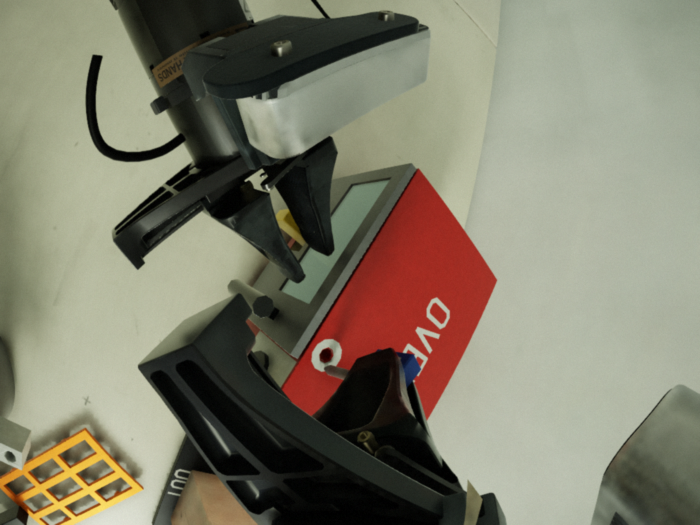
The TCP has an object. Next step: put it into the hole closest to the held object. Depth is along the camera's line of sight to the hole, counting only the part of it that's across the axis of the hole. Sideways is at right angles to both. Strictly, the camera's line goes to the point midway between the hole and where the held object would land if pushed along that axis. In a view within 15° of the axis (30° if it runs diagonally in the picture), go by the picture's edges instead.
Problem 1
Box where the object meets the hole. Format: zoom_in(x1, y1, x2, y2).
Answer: zoom_in(270, 320, 370, 420)
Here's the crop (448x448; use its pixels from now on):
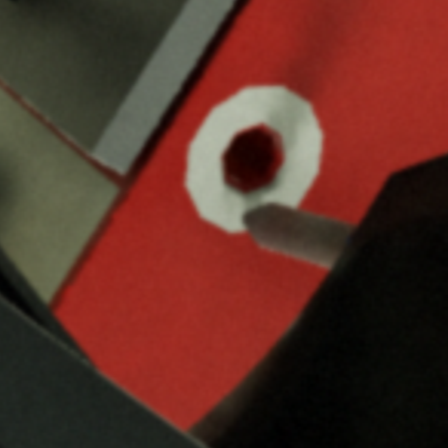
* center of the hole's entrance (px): (255, 159)
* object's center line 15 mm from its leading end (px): (317, 239)
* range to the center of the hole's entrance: 18.9 cm
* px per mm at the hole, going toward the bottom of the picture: 7.7
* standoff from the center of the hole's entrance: 1.0 mm
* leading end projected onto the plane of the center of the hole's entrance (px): (243, 215)
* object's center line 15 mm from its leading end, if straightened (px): (309, 262)
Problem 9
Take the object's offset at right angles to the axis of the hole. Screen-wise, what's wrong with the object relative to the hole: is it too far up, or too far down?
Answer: It's too far down on the screen.
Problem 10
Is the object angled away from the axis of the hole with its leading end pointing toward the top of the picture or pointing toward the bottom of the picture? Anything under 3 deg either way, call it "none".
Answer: down
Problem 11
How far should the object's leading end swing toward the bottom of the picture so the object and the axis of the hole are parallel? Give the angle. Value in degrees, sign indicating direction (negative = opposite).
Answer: -11
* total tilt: 12 deg
